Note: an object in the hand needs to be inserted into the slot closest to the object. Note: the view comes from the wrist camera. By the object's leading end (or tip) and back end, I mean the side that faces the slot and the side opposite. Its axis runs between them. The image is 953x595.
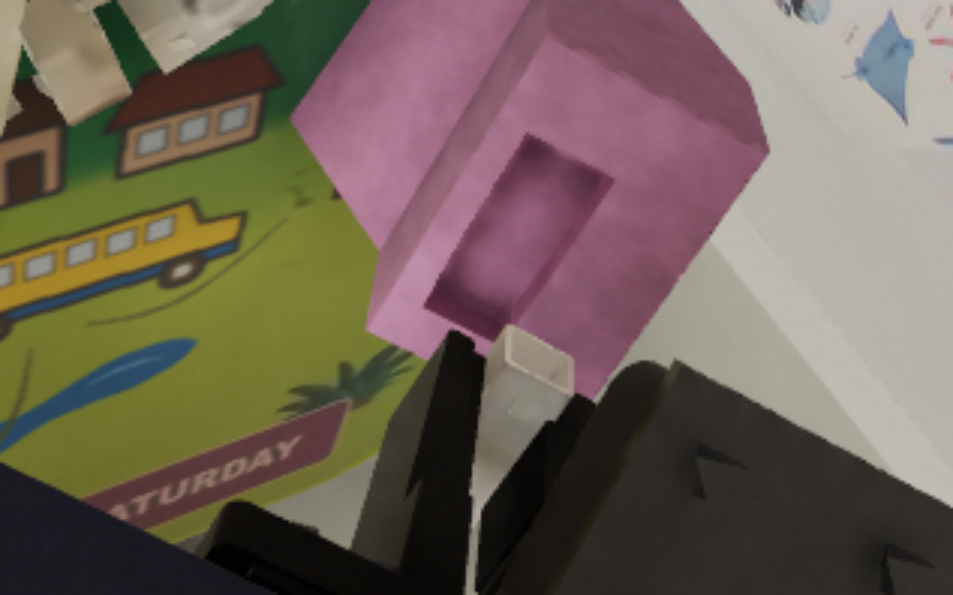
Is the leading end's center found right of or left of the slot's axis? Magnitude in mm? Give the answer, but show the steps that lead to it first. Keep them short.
Leading end at (488, 414), slot at (514, 244)
Gap along the axis ≈ 20.7 mm
Pushed straight in, it lands at (492, 333)
Its miss has a component of 19.3 px left
Scale that way ≈ 7.29 px/mm
Offset = 19.3 / 7.29 = 2.6 mm
=> 2.6 mm left
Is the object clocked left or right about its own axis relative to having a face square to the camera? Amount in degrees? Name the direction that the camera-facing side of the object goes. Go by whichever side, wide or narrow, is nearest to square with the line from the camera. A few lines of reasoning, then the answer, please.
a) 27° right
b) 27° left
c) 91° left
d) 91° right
Across its leading end, its midline runs from (455, 398) to (520, 431)
Square to the camera, that would run from (450, 412) to (525, 417)
So it's rolled about 27° right
=> a
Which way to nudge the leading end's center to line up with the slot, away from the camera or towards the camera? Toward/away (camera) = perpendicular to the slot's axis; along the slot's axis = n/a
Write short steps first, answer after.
Leading end at (488, 414), slot at (514, 244)
Gap along the axis ≈ 20.7 mm
Pushed straight in, it lands at (492, 333)
Its miss has a component of 89.8 px away from the camera
Scale that way ≈ 6.37 px/mm
Offset = 89.8 / 6.37 = 14.1 mm
=> towards
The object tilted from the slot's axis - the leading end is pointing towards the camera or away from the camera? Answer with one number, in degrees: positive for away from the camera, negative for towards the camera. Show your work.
If it were straight, the object would be seen about 33° from end-on
It's seen about 32° from end-on
Its back end leans 33 - 32 = 1° towards the camera, so its leading end points away from the camera
=> 1
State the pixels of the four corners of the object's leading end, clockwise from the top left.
(507, 322), (573, 357), (470, 501), (407, 469)
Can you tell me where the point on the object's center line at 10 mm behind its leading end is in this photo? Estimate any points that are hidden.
(485, 458)
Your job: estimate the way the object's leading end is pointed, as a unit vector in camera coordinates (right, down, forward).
[0.07, -0.47, 0.88]
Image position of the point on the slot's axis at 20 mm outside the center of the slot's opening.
(512, 317)
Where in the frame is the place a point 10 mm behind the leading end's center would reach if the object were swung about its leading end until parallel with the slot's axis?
(486, 459)
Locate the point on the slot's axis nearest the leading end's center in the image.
(512, 320)
